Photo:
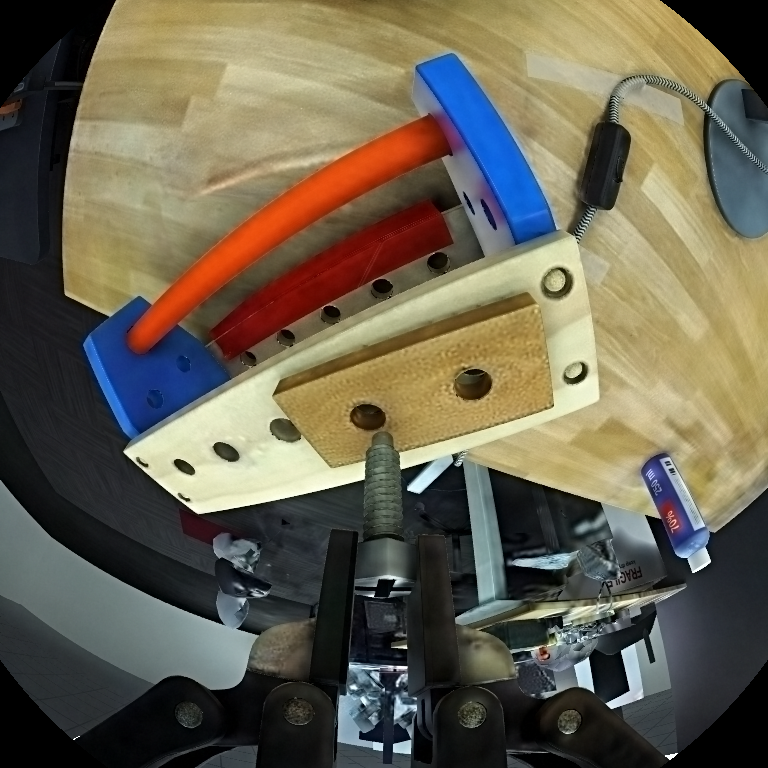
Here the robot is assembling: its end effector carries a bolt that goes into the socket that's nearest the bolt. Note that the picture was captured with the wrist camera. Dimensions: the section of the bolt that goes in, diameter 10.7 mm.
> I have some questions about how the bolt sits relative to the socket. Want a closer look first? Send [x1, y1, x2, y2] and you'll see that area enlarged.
[270, 370, 470, 570]
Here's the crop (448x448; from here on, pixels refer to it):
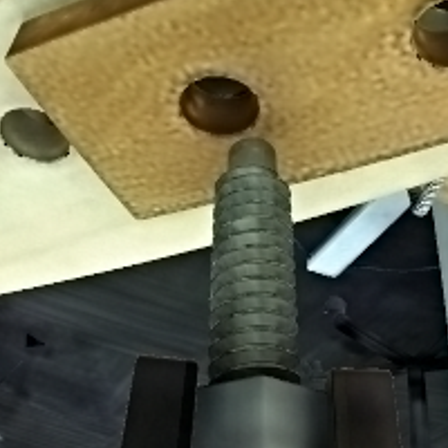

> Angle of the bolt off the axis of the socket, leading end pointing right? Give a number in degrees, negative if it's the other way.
-3

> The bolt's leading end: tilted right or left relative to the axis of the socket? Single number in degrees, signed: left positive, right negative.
3

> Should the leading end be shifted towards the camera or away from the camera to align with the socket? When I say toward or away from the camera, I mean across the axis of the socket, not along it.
Towards

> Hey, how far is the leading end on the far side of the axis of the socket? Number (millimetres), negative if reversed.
4

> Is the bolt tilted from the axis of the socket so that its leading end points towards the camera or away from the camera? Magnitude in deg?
1° away

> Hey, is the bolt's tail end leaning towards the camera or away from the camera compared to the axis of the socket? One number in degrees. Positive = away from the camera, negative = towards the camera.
-1

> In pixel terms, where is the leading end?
(252, 153)

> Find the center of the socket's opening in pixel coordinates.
(219, 108)

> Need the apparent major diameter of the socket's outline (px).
81

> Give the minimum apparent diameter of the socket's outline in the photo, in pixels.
58

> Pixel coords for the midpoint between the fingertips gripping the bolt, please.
(256, 411)

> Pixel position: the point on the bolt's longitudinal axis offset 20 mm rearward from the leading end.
(252, 263)

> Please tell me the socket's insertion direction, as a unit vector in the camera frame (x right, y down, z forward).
[0.05, -0.61, 0.79]

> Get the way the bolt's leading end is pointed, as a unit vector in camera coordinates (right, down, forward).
[-0.01, -0.61, 0.79]

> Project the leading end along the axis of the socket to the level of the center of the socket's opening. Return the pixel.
(253, 131)

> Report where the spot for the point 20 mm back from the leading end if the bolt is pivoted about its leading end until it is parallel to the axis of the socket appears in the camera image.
(244, 263)
